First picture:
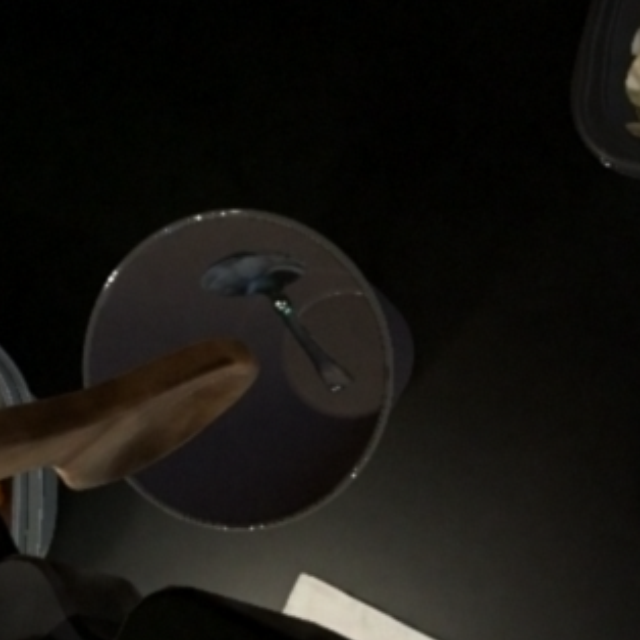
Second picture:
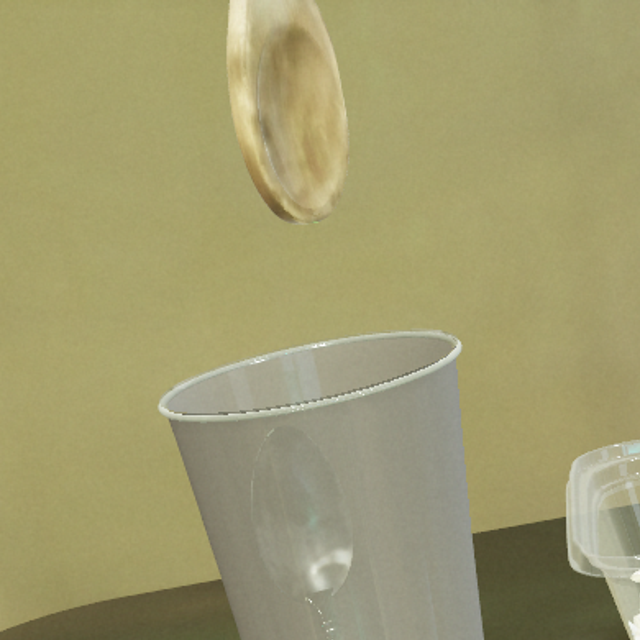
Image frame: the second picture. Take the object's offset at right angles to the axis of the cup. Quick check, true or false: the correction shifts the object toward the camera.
False
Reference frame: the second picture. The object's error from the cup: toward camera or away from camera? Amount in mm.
Toward camera, 5.3 mm.
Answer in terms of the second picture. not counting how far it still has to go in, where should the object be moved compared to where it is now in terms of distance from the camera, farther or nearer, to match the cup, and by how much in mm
farther, 5.3 mm
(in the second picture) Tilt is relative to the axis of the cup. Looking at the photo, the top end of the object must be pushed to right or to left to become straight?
left
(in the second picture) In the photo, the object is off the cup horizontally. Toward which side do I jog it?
The left side
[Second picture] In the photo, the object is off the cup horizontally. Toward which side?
The right side
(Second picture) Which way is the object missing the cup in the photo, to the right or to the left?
It's missing it to the right.
